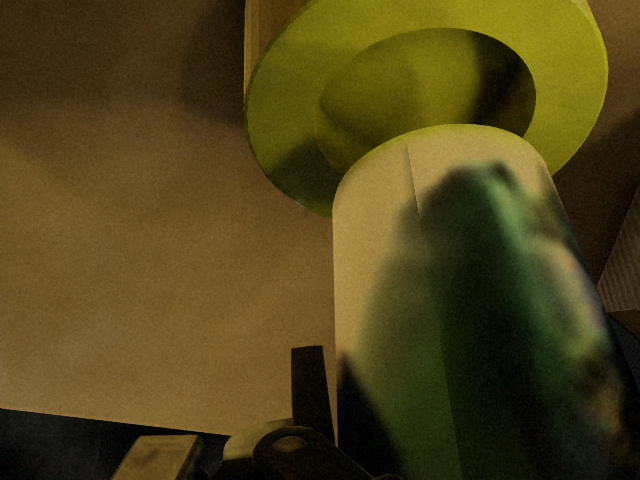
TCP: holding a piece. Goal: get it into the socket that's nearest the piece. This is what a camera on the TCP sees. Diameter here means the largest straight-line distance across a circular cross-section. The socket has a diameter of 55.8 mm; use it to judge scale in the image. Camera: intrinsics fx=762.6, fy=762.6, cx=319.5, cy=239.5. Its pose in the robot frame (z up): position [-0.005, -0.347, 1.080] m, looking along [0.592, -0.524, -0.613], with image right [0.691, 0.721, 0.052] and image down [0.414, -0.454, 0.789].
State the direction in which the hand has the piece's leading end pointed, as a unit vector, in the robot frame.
[-0.07, 0.03, -1.00]
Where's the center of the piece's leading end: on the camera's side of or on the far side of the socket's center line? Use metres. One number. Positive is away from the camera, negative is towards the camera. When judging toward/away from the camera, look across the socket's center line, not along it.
0.0050
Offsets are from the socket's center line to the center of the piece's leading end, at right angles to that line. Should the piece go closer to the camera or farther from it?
Closer
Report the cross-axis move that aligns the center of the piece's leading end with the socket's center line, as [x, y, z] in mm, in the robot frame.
[-4.3, 2.5, 0.0]
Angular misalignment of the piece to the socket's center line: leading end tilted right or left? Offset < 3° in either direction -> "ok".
ok
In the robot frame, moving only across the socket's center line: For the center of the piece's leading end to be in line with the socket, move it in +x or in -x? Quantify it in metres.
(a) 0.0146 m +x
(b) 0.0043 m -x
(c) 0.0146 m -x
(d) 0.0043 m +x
b
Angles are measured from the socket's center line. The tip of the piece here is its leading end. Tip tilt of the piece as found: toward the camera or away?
As found, the tip is tilted 4° toward the camera.
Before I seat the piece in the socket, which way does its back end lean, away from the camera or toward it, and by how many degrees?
Away from the camera, by 4 degrees.
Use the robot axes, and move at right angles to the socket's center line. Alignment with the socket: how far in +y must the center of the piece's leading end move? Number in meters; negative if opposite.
0.0025
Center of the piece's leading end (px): (436, 187)
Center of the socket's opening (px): (423, 119)
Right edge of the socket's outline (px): (536, 95)
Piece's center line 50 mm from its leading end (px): (475, 379)
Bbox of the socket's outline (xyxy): [313, 27, 535, 192]
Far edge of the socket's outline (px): (437, 189)
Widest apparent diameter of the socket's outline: 225 px
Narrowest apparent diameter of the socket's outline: 160 px
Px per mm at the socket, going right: 4.0
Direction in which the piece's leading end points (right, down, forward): [-0.08, -0.83, 0.56]
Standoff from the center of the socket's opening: 0.0188 m
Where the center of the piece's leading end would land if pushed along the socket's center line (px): (426, 133)
